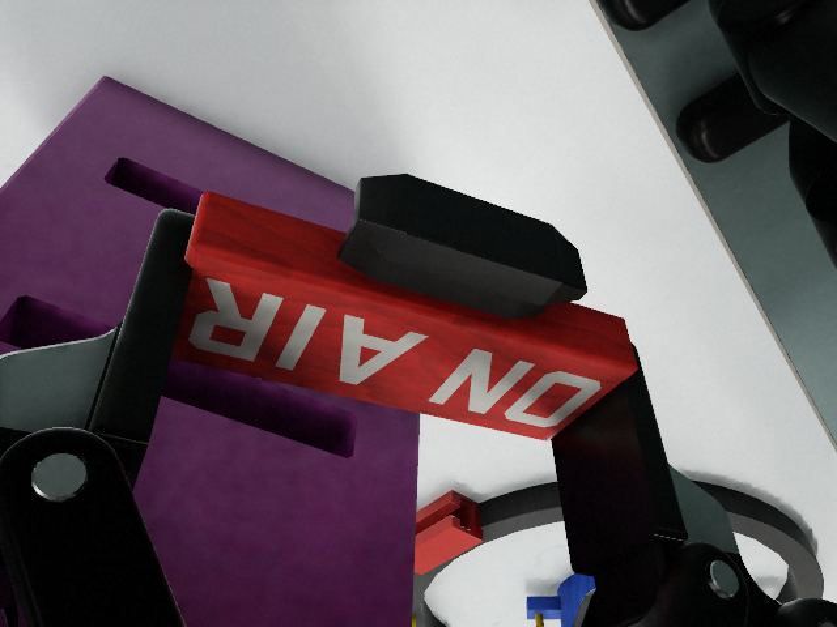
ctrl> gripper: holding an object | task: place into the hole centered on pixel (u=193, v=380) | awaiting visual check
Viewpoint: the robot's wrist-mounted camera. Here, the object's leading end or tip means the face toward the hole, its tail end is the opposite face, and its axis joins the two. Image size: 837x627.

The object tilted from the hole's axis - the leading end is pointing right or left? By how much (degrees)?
Right, 1°

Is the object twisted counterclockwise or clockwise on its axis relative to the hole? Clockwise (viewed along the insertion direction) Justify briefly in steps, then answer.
Across its leading end, its midline runs from (163, 329) to (545, 418)
Matched to the hole, that would run from (170, 308) to (547, 438)
So it's rolled about 7° counterclockwise
=> Counterclockwise

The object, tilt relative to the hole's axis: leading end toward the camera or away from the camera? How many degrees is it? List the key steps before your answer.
If it were straight, the object would be seen about 46° from end-on
It's seen about 39° from end-on
Its tail end leans 46 - 39 = 7° toward the camera, so its leading end points away from the camera
=> Away, 7°

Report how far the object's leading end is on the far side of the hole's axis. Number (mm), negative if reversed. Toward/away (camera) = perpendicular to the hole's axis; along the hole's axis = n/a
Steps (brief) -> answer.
Leading end at (374, 378), hole at (193, 380)
Gap along the axis ≈ 31.5 mm
Pushed straight in, it lands at (309, 466)
Its miss has a component of 20.0 px toward the camera
Scale that way ≈ 3.88 px/mm
Offset = 20.0 / 3.88 = 5.2 mm
=> -5.2

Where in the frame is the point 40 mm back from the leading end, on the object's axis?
(480, 233)

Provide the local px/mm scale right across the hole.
4.9

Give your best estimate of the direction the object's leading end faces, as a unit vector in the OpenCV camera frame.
[-0.42, 0.58, 0.70]

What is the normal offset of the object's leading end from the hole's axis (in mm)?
30.2 mm
